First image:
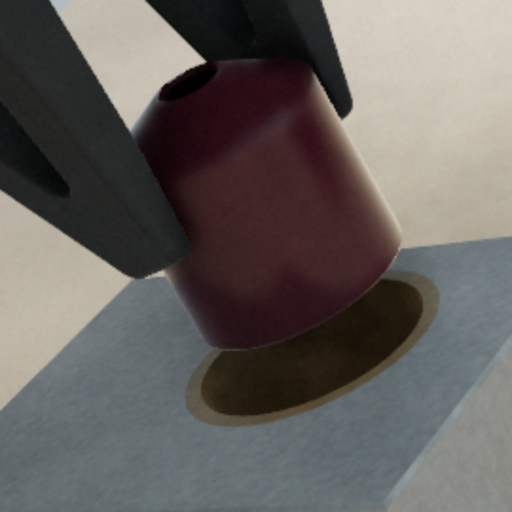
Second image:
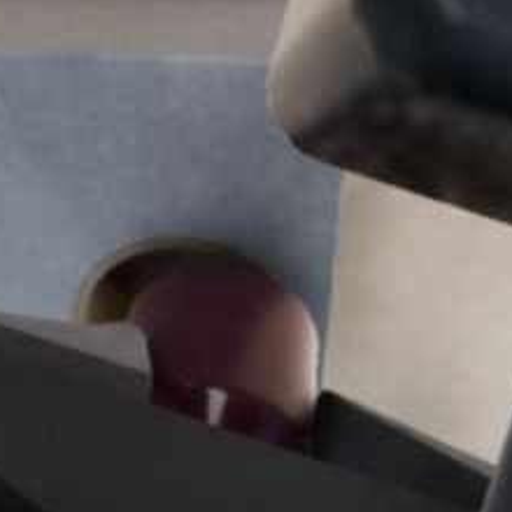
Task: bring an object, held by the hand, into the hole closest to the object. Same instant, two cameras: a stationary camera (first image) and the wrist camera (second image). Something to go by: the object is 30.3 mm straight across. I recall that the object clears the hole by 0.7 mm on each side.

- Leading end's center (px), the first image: (300,281)
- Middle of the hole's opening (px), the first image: (311,345)
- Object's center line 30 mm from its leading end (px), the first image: (194,94)
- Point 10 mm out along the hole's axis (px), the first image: (280,281)
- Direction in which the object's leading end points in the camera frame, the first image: [0.41, 0.79, 0.45]
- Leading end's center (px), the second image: (220,338)
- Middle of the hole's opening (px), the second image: (180,324)
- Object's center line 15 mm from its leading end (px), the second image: (212,406)
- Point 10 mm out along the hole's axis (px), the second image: (177,367)
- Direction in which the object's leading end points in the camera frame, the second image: [0.16, -0.47, 0.87]
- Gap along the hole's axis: 6.1 mm
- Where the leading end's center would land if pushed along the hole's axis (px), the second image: (221,312)
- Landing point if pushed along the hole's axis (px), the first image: (318,319)
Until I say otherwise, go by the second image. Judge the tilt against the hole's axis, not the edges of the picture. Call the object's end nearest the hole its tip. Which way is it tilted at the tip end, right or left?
right
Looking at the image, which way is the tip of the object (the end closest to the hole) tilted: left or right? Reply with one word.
right
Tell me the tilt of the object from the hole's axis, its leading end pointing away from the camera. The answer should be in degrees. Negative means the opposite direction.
2
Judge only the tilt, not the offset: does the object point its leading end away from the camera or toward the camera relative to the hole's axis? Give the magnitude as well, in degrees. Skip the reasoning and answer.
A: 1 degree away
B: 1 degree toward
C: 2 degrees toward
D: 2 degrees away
D
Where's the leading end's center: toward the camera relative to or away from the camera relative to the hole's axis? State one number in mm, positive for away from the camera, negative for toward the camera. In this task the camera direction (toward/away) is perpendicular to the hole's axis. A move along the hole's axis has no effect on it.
-3.1
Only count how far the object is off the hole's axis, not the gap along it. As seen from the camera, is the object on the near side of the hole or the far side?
near
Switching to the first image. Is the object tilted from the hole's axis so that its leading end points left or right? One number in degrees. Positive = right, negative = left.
4
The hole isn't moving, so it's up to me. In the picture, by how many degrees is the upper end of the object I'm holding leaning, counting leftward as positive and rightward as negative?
4°
